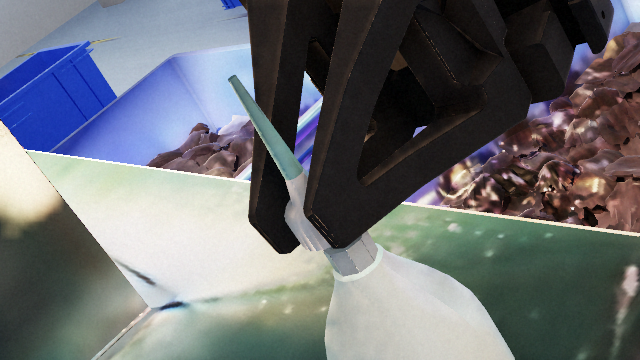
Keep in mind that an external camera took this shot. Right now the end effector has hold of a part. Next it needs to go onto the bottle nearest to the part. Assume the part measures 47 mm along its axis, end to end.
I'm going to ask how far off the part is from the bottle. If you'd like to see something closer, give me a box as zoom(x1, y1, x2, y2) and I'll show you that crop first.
zoom(190, 50, 420, 280)
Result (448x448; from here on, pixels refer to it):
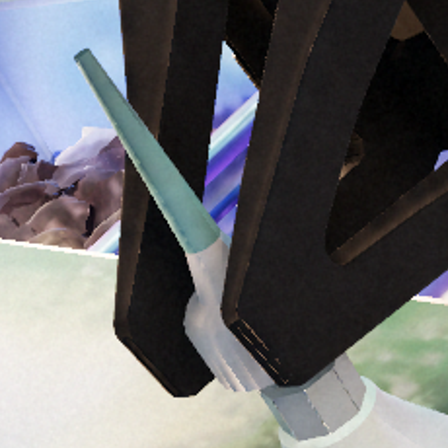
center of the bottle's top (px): (298, 365)
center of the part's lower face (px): (274, 350)
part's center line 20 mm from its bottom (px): (196, 231)
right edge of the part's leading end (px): (327, 316)
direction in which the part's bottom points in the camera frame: [0.48, 0.76, 0.43]
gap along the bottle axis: 3.1 mm
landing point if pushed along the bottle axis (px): (285, 368)
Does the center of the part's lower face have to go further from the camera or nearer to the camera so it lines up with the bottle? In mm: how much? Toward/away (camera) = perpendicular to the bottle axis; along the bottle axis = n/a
1.1 mm nearer
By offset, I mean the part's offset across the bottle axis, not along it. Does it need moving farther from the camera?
No.
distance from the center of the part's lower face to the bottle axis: 1.9 mm
